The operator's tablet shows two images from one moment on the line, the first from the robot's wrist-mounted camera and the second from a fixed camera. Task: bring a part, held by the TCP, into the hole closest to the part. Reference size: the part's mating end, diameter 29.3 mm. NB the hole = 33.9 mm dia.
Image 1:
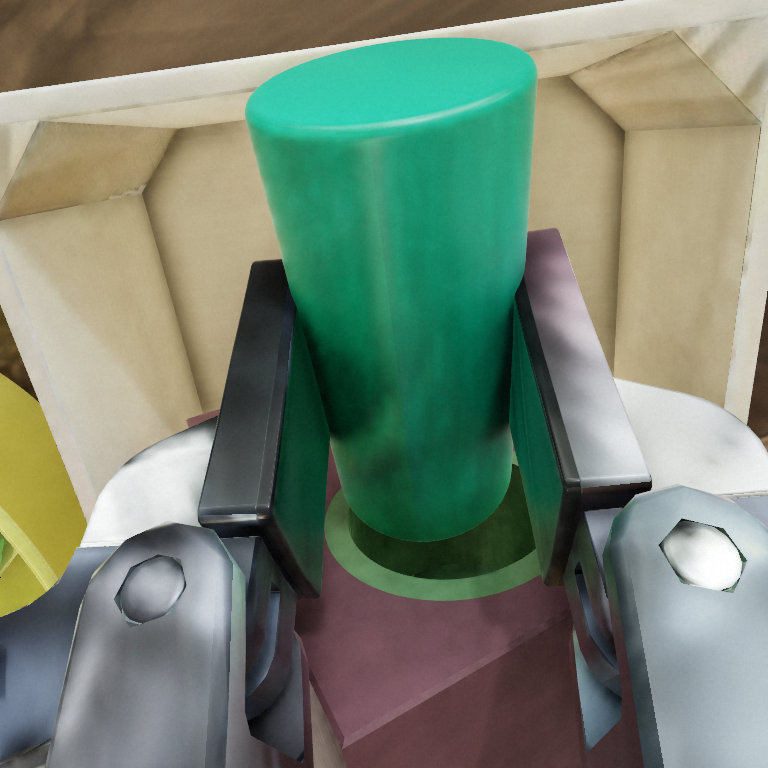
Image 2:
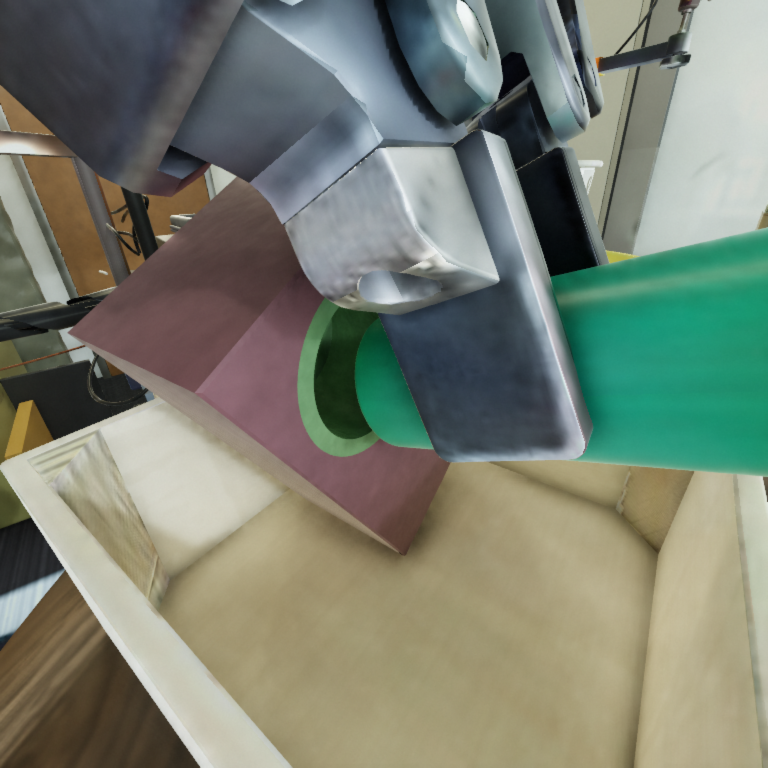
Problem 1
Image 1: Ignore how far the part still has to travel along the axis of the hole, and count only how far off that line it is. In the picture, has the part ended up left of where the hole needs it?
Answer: Yes
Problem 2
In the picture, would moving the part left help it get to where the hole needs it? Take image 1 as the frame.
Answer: No
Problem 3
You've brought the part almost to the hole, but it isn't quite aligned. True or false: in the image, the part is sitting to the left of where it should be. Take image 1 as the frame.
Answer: True
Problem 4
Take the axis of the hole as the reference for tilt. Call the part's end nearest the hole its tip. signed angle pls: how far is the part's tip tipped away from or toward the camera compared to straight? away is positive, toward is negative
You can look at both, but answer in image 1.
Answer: +19.4°
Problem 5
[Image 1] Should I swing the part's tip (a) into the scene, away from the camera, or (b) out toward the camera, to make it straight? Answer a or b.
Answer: b
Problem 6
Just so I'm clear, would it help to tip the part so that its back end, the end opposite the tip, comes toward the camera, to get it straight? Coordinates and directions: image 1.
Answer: No
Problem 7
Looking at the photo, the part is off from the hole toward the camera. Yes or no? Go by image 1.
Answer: No
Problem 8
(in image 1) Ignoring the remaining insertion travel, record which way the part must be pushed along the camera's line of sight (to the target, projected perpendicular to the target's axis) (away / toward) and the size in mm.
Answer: Toward, 4.1 mm
